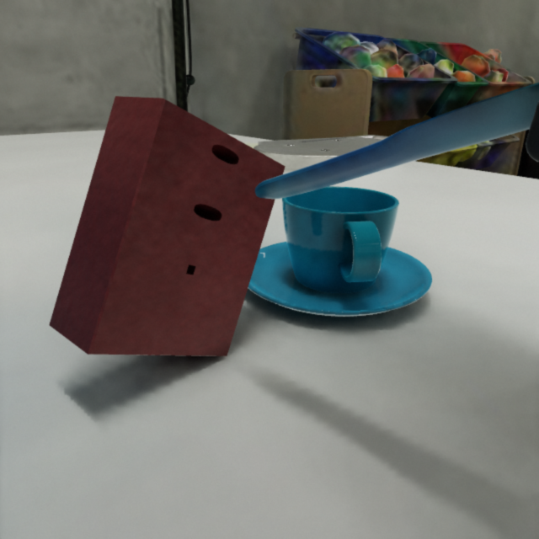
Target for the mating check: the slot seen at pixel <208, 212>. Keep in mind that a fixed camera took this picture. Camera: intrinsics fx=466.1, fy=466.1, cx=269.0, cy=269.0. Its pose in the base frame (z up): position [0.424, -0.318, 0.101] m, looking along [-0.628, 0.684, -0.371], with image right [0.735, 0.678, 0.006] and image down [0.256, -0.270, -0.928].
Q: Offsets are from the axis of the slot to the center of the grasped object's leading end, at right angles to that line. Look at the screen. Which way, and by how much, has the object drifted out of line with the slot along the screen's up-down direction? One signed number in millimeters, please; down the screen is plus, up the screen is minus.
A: -10 mm
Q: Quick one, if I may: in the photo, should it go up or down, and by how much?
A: Down, 10 mm
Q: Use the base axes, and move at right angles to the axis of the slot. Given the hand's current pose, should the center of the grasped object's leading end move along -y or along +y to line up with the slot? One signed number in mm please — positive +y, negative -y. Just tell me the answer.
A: -3
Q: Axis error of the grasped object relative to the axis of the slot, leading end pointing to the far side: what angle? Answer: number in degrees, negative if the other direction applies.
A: 4
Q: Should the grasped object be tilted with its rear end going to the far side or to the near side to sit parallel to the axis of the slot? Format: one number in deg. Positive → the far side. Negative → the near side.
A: 4
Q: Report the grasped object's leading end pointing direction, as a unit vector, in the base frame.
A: [-0.93, -0.05, -0.36]
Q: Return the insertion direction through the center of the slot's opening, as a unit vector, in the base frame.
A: [-1.00, 0.00, 0.00]
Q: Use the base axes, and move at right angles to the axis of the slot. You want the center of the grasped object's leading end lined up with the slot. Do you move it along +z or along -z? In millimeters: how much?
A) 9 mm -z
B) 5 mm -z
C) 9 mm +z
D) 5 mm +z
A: A
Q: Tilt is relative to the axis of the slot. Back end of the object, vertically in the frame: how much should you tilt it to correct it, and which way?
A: 21°, down
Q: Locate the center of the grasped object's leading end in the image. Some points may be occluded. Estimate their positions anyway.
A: (259, 194)
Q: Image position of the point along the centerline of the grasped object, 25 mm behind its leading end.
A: (324, 174)
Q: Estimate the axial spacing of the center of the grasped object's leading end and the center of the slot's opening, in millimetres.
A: 21 mm
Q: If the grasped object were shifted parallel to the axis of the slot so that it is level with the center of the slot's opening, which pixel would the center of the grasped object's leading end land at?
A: (213, 184)
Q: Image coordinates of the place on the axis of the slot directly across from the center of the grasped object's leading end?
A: (252, 224)
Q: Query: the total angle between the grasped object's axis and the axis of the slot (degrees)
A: 21°
